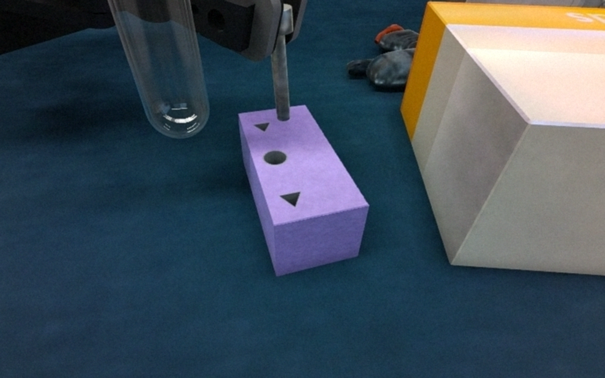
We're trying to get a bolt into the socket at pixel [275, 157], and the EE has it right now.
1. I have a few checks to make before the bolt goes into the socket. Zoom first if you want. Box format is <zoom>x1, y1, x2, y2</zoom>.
<zoom>220, 30, 390, 200</zoom>
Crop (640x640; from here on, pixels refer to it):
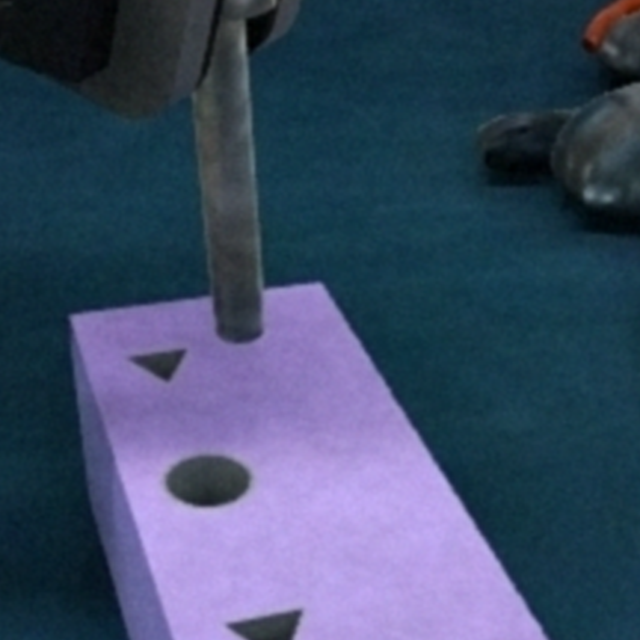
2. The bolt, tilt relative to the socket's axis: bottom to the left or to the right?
right
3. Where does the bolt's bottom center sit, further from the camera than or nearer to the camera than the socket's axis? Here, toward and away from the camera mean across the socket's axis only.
further
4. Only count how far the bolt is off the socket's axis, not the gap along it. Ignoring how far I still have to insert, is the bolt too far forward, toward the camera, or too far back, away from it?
It's too far back.
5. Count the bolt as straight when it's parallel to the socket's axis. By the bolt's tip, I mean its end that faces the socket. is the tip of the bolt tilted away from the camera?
no
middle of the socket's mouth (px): (208, 480)
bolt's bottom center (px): (240, 333)
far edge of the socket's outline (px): (208, 455)
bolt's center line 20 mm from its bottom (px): (225, 155)
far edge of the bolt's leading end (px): (239, 321)
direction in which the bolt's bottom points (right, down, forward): [0.04, 0.76, 0.65]
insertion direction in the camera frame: [-0.02, 0.74, 0.68]
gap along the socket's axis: 14 mm
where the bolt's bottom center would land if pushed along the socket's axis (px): (242, 436)
